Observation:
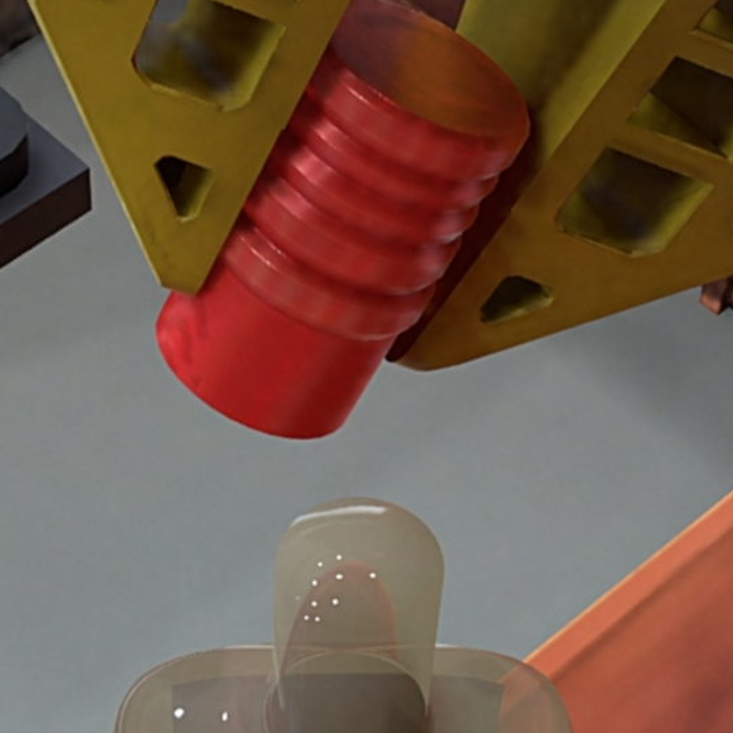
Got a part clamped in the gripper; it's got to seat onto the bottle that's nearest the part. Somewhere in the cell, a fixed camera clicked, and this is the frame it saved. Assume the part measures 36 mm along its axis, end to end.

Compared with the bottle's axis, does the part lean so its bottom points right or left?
left
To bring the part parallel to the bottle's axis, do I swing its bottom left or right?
right
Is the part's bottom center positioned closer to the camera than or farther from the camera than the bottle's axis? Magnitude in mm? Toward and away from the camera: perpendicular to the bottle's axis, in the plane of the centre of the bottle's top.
closer, 4.1 mm
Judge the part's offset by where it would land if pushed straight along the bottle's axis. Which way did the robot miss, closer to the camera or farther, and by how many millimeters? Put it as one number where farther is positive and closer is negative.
-4.1 mm
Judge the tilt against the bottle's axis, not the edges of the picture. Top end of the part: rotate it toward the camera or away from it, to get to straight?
Toward
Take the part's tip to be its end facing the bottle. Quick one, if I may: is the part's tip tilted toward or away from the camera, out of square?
Toward
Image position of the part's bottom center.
(250, 370)
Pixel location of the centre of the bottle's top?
(359, 565)
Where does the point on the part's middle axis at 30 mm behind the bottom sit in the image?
(392, 123)
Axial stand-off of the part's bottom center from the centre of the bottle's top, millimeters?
37.7 mm
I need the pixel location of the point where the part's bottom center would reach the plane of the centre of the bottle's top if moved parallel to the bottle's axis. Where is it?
(246, 590)
